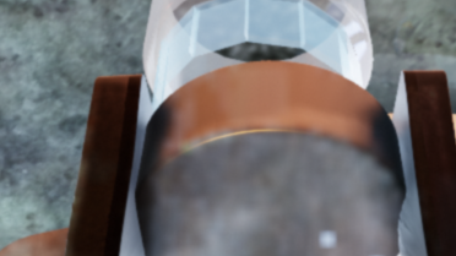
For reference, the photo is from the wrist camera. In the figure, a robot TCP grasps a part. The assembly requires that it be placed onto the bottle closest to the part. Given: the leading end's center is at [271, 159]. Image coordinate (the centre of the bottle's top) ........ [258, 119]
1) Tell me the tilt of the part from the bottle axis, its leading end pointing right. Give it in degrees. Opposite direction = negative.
0
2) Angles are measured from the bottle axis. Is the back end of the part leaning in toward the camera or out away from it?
toward
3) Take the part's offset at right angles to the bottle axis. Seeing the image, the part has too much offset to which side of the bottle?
The right
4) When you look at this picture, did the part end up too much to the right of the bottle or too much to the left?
right
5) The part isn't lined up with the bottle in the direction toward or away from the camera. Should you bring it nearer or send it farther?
Nearer
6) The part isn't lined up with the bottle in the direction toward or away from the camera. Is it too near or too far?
Too far
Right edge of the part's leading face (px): [398, 158]
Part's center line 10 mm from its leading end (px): [271, 205]
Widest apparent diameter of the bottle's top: 214 px
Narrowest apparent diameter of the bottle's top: 154 px
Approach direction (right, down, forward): [-0.06, -0.67, 0.74]
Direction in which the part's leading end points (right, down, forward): [-0.06, -0.65, 0.76]
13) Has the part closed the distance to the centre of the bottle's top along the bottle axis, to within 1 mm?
No
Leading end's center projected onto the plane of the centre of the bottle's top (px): [270, 129]
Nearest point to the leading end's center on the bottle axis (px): [258, 150]
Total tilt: 2°
